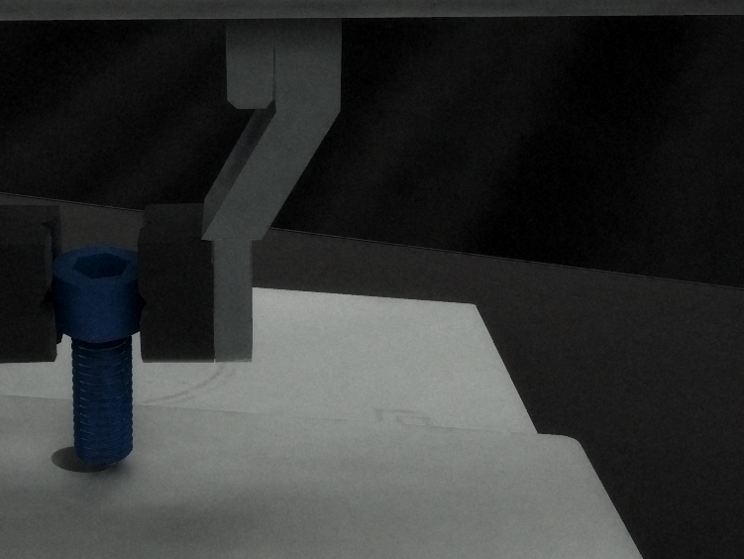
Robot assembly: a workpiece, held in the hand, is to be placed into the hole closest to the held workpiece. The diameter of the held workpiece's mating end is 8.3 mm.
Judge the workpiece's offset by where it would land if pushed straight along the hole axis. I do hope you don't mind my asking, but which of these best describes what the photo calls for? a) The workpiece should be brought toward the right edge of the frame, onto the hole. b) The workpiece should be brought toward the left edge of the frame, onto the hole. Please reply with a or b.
b

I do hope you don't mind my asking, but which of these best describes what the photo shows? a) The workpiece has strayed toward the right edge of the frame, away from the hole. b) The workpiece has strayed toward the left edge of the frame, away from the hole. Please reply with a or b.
a

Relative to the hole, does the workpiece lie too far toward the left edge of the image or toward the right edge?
It lies too far toward the right edge.

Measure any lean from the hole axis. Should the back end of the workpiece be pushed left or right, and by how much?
Right, 4.0°

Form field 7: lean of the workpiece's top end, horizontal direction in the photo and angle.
Left, 4.0°

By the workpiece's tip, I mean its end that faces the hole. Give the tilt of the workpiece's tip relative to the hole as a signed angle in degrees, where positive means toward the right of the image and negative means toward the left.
+4.0°

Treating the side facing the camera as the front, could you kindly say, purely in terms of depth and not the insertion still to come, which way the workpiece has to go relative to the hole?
Toward the back

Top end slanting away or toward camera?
toward
